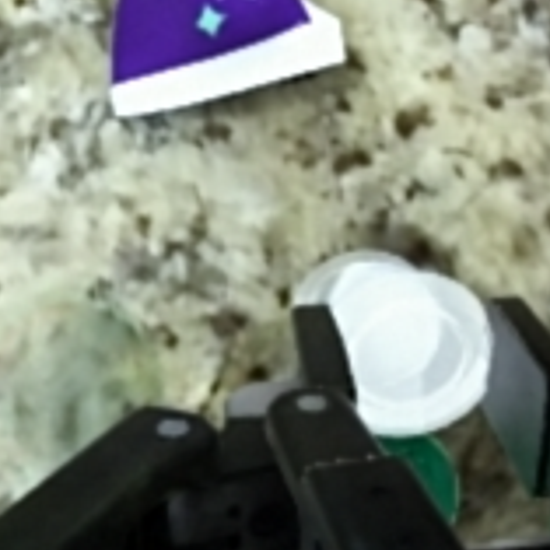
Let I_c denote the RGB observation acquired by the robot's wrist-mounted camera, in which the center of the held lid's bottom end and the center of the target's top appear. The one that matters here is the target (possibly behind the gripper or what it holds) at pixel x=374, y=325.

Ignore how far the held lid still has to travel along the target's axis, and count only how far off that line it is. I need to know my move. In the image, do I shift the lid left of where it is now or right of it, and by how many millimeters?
Left of it, 2 mm
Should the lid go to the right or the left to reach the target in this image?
The left
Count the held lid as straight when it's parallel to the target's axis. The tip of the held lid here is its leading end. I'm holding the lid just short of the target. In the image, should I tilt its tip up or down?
Down
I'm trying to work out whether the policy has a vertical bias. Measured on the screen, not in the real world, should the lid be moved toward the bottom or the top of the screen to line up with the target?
Top
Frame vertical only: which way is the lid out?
Toward the bottom
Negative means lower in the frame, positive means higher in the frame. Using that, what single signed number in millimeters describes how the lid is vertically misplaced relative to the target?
-4 mm
